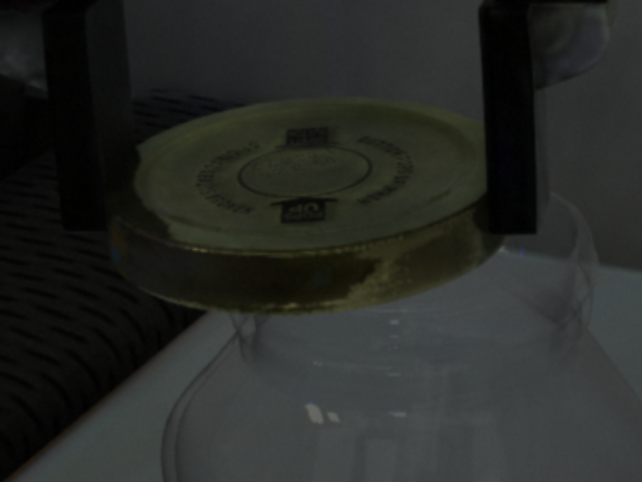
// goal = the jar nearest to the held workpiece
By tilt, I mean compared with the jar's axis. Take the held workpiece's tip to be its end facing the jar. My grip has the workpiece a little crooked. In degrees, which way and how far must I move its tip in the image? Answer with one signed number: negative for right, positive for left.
3°
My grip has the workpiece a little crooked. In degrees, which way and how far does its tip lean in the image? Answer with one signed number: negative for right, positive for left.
-3°
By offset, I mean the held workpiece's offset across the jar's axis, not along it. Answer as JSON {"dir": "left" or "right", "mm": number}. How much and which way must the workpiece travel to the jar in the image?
{"dir": "right", "mm": 15.8}
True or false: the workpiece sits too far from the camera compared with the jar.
False
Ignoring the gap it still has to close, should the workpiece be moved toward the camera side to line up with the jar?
No
